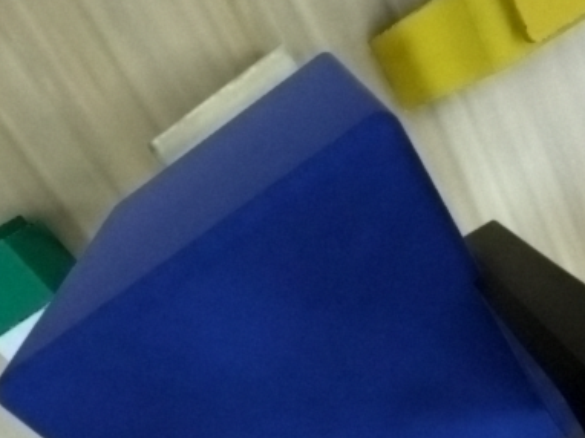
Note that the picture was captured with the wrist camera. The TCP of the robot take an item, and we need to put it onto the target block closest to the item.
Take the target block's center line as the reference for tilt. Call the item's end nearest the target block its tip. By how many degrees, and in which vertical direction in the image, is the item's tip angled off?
8° up
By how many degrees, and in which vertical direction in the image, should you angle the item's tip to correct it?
8° down
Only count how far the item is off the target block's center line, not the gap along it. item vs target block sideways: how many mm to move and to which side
3.9 mm, left
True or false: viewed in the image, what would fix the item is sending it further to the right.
False
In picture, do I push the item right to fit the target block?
No
